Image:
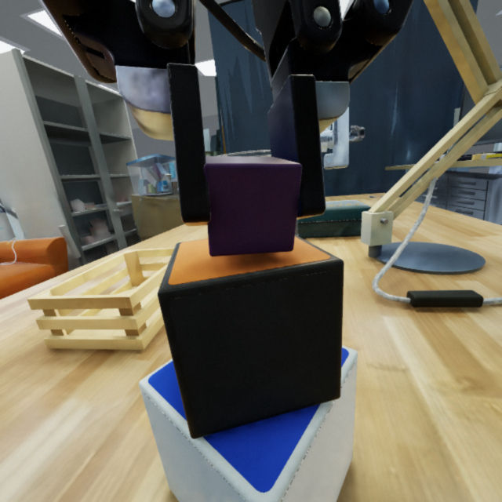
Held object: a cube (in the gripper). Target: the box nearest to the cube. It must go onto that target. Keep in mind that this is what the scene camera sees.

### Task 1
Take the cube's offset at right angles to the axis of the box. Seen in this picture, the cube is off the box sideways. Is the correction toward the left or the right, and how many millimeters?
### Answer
Toward the left, 2.1 mm

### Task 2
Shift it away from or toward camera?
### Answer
Away

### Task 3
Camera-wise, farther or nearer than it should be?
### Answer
Nearer

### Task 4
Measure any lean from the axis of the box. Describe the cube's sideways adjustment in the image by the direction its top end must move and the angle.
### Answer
Left, 6°

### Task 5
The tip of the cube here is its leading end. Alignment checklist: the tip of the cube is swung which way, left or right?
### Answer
left

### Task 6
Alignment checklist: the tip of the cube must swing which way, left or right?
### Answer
right

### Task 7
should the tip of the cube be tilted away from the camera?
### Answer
no
